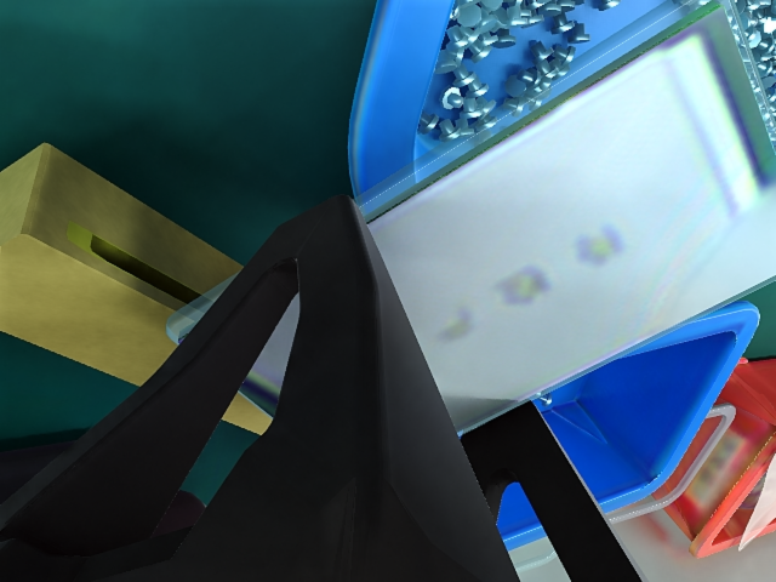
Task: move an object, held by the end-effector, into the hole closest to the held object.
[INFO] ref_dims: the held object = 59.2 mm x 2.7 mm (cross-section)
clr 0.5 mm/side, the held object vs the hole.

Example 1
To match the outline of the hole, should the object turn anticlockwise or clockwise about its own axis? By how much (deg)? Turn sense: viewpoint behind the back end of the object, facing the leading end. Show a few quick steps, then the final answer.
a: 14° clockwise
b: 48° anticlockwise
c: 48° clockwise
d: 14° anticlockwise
Across its leading end, its midline runs from (160, 328) to (355, 483)
Matched to the hole, that would run from (157, 360) to (351, 455)
So it's rolled about 14° clockwise
=> d

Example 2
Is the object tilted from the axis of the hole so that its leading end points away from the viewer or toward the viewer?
Toward

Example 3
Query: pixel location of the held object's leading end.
(269, 415)

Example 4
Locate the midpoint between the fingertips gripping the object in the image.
(420, 324)

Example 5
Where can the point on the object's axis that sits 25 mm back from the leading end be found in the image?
(374, 357)

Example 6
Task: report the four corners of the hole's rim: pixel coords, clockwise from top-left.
(92, 234), (312, 357), (312, 371), (89, 251)

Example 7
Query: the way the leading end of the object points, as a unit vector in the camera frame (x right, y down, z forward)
[-0.83, 0.48, 0.29]

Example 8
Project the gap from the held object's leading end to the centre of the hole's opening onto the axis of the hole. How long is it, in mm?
3.8 mm

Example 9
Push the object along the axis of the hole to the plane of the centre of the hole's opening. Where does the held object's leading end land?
(254, 420)

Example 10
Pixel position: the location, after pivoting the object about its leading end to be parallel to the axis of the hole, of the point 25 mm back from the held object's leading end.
(374, 379)
